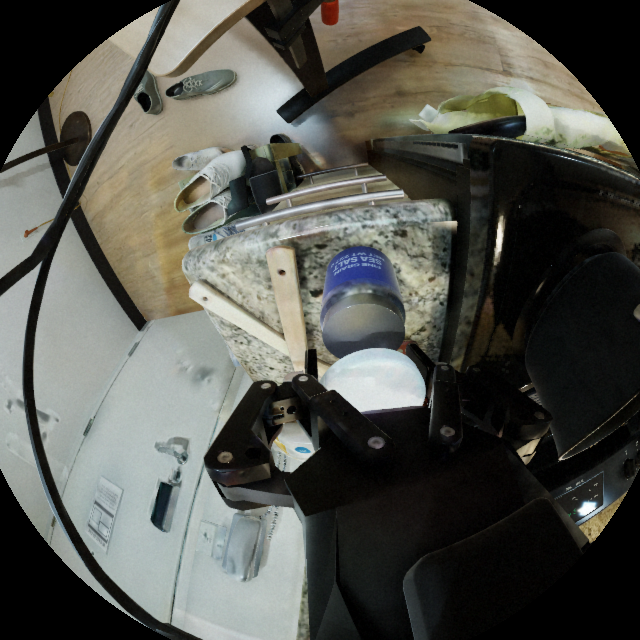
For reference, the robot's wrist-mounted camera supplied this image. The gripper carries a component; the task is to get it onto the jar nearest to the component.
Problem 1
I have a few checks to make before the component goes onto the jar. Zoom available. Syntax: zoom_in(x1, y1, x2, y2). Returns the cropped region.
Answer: zoom_in(250, 260, 470, 480)
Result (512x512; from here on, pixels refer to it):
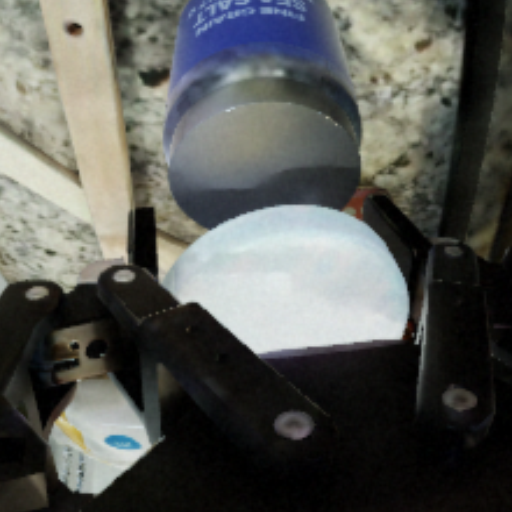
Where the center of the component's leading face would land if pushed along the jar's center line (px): [271, 201]
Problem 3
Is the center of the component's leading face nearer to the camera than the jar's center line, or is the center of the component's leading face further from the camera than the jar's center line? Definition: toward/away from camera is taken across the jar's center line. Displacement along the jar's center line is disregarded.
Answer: Further
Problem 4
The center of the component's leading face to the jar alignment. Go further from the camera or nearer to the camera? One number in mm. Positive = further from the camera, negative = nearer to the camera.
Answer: -9.2
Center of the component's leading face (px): [278, 312]
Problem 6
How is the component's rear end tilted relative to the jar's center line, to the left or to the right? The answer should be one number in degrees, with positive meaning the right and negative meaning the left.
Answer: 9
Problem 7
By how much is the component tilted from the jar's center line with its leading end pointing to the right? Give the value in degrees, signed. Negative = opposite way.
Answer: -9
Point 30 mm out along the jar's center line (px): [270, 262]
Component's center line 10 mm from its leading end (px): [285, 337]
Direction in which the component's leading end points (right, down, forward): [-0.03, -0.40, 0.92]
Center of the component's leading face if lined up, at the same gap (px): [271, 293]
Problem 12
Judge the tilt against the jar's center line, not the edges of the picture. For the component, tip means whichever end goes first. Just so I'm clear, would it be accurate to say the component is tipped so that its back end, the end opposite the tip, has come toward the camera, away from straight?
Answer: Yes
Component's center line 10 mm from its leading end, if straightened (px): [279, 345]
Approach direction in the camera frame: [0.08, -0.66, 0.75]
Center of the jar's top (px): [265, 181]
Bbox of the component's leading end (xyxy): [153, 204, 395, 394]
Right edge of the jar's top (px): [362, 172]
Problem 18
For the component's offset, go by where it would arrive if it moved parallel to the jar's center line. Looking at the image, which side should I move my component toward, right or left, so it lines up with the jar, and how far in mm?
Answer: Left, 1.5 mm
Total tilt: 19°
